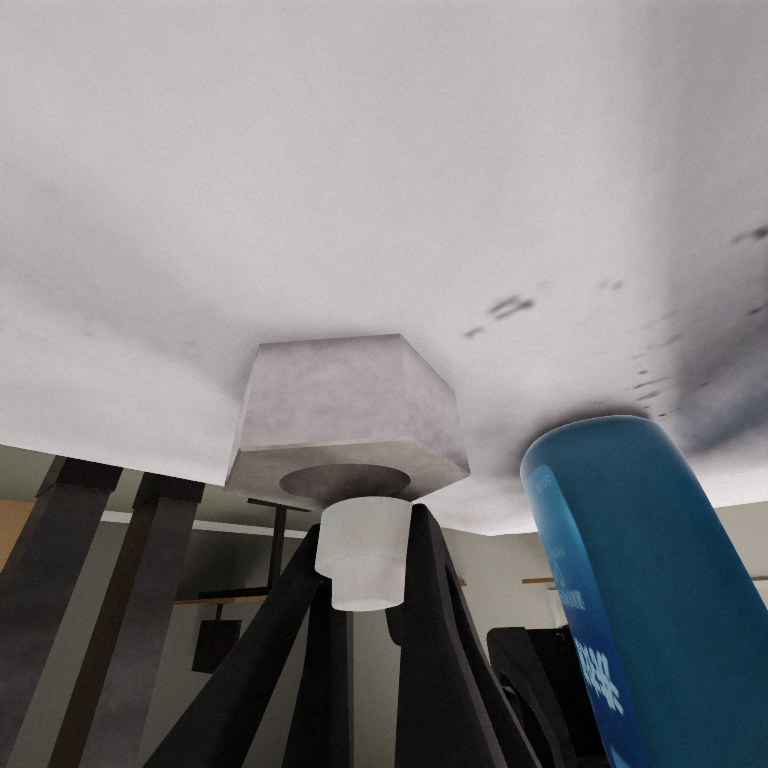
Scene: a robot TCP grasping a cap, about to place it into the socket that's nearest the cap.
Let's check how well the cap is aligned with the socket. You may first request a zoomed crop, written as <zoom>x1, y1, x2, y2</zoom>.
<zoom>200, 380, 480, 660</zoom>
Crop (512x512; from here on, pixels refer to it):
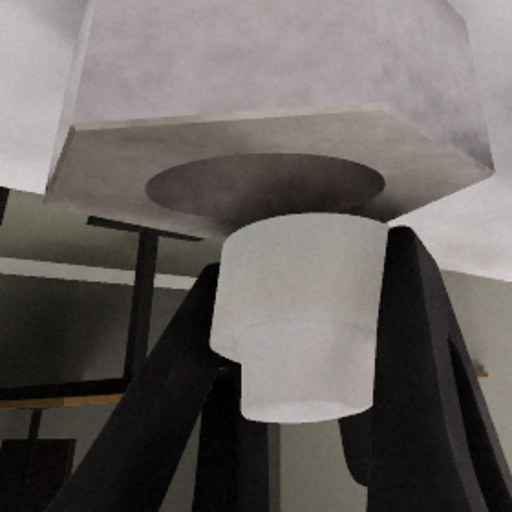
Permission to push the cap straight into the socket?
No. Swing the cap's rear end 2° right and 10° to the far side, pivoting on its leading end. Move the cap 7.5 mm left and 21.4 mm to the near side. Then slide it straight in.
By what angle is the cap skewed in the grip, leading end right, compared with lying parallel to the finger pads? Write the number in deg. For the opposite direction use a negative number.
0
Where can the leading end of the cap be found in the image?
(317, 253)
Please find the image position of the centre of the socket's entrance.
(267, 191)
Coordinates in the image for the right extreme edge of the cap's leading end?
(410, 252)
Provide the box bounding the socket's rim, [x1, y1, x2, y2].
[144, 153, 385, 219]
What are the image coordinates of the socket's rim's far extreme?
(271, 219)
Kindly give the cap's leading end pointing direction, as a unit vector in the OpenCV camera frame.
[-0.02, -0.73, 0.68]
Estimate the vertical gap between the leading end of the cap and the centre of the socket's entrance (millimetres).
4.7 mm
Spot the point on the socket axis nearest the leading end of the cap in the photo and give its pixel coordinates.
(267, 226)
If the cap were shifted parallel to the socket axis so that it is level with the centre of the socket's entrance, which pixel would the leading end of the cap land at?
(316, 223)
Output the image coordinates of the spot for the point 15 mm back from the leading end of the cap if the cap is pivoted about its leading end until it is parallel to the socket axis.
(320, 355)
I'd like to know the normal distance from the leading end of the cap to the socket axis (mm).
22.7 mm
